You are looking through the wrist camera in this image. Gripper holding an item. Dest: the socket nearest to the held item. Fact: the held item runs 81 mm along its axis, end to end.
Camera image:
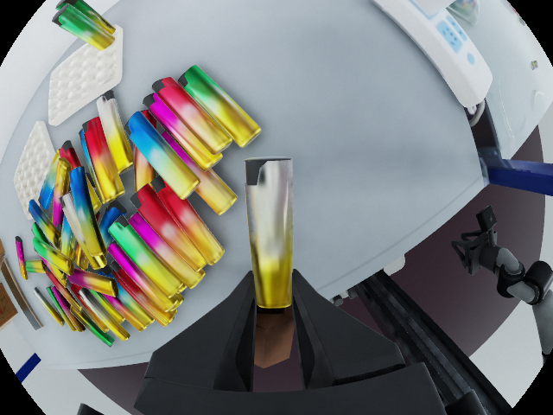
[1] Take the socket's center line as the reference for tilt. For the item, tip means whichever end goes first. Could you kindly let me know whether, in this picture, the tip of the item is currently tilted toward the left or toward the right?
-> The tip is tilted toward the right.
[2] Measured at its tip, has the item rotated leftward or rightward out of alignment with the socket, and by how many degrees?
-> Rightward, 5°
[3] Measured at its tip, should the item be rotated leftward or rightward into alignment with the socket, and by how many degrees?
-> Leftward, 5°
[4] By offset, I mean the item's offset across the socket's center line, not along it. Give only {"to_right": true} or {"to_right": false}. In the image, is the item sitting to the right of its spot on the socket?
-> {"to_right": true}
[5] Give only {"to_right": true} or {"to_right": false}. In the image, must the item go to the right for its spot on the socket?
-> {"to_right": false}
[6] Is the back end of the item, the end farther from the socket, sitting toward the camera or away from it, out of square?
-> Toward the camera
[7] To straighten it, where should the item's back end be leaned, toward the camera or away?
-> It should be leaned away from the camera.
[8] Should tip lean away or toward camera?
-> toward
